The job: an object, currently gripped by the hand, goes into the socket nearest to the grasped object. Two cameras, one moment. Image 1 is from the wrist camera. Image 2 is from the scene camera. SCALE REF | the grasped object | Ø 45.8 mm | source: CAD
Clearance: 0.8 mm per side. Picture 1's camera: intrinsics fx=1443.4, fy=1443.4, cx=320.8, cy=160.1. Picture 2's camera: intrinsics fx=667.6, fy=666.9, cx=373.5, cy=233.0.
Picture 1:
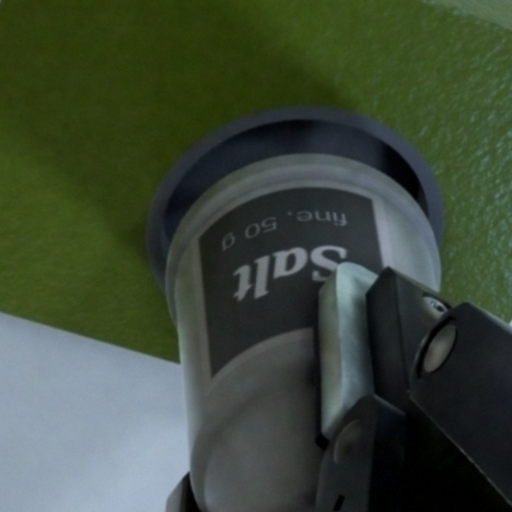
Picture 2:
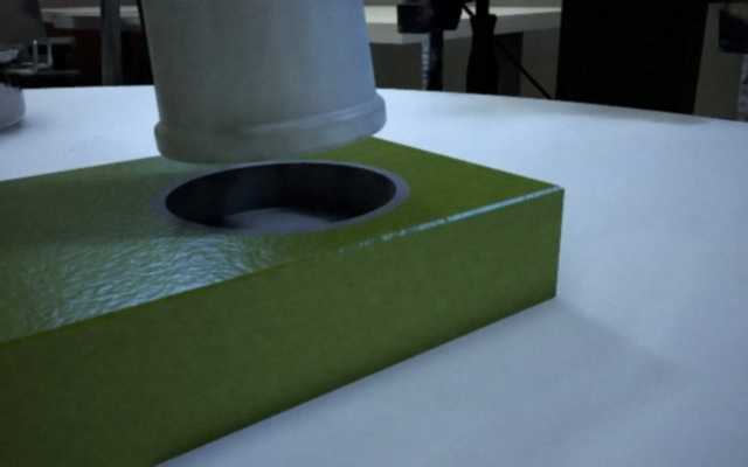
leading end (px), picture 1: (302, 269)
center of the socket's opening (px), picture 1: (296, 234)
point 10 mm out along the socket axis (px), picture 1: (302, 268)
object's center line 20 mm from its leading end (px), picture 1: (311, 338)
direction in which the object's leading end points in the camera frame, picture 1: [-0.09, -0.48, 0.87]
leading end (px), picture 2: (274, 136)
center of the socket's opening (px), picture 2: (283, 190)
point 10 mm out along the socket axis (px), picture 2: (279, 143)
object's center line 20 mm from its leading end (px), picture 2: (259, 34)
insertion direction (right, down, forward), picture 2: [0.02, 0.94, 0.35]
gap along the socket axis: 11.4 mm
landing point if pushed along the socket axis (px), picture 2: (278, 190)
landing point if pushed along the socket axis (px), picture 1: (295, 230)
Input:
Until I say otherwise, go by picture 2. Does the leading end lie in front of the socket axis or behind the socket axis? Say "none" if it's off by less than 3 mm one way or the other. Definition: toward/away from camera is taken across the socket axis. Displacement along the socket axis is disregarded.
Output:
none
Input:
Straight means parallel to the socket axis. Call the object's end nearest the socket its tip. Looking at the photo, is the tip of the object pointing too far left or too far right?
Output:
It's pointing too far right.
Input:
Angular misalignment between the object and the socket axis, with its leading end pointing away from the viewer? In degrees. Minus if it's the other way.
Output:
-1
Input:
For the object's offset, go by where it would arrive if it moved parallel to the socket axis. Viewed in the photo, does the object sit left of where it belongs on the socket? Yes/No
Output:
Yes
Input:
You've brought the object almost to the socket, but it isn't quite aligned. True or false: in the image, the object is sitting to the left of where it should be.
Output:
True
